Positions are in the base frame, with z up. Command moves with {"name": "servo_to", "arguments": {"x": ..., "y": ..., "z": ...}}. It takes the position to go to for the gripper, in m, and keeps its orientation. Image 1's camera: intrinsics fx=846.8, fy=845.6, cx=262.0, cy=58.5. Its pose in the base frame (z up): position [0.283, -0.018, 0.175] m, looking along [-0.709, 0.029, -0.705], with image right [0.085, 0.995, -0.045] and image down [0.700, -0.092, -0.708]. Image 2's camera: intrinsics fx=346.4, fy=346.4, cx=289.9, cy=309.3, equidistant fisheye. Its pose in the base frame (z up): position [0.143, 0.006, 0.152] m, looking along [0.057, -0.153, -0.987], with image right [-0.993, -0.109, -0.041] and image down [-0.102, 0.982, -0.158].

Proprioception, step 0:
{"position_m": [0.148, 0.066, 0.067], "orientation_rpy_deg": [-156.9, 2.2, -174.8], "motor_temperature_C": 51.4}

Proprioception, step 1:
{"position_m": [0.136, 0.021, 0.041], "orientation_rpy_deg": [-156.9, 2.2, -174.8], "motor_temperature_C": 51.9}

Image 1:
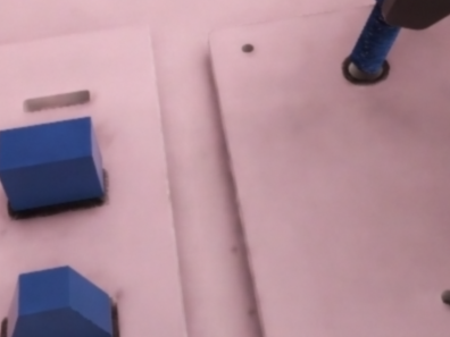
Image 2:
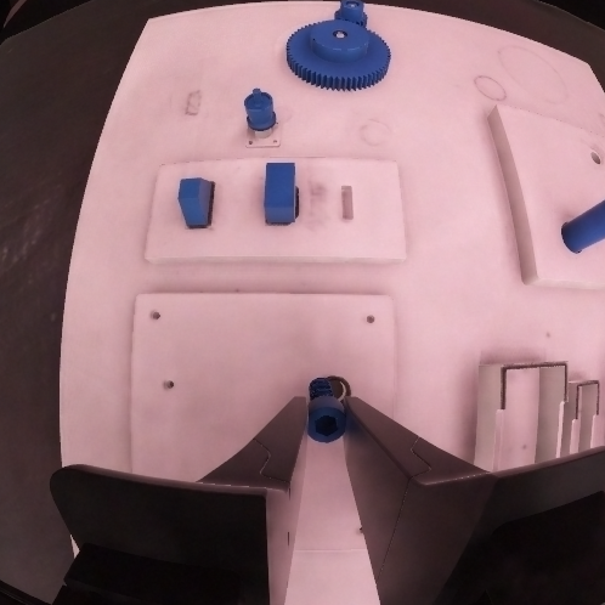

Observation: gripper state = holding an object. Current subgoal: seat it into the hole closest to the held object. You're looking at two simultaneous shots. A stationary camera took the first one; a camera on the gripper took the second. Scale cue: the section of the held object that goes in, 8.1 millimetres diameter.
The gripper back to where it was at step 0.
{"name": "servo_to", "arguments": {"x": 0.148, "y": 0.066, "z": 0.067}}

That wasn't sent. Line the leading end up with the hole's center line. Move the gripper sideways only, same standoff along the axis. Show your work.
Now at [0.136, 0.021, 0.041]
Move by [-0.006, 0.002, 0.000]
x: 0.136 - 0.006 = 0.130
y: 0.021 + 0.002 = 0.023
z: 0.041 + 0.000 = 0.041
Final answer: {"name": "servo_to", "arguments": {"x": 0.130, "y": 0.023, "z": 0.041}}
